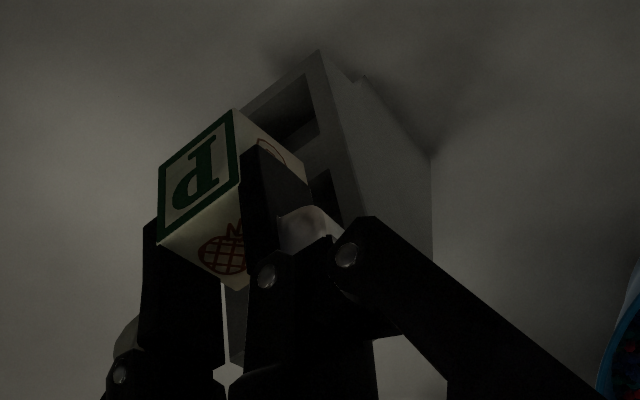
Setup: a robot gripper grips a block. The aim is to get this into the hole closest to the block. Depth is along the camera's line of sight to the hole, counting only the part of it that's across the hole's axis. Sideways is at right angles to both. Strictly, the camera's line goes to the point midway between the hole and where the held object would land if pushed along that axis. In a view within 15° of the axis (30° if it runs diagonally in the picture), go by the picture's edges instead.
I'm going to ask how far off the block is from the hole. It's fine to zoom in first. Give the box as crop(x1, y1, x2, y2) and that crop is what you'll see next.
crop(190, 100, 440, 350)
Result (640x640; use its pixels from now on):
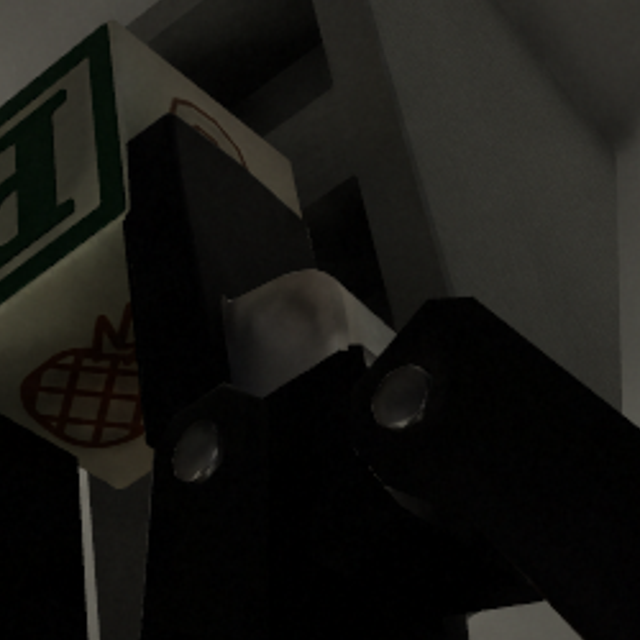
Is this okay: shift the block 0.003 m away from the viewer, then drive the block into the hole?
Not yet. That move goes the wrong way. Shift the block 0.003 m toward the viewer. Then guide it straight in.
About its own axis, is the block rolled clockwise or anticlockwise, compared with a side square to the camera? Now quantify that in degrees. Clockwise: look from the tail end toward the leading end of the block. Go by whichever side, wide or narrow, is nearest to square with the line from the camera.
clockwise, 33°
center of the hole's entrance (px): [263, 355]
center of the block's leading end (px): [210, 323]
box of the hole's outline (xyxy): [140, 172, 412, 549]
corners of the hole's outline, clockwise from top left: [140, 322], [356, 172], [412, 395], [164, 549]
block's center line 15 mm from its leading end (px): [114, 258]
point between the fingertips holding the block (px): [93, 265]
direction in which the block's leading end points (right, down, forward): [0.62, 0.48, 0.62]
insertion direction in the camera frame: [0.61, 0.48, 0.63]
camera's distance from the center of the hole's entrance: 18.6 cm
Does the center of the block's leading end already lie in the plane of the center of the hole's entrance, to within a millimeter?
no
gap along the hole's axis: 0.006 m
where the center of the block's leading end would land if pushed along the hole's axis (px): [246, 348]
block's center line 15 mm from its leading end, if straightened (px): [116, 257]
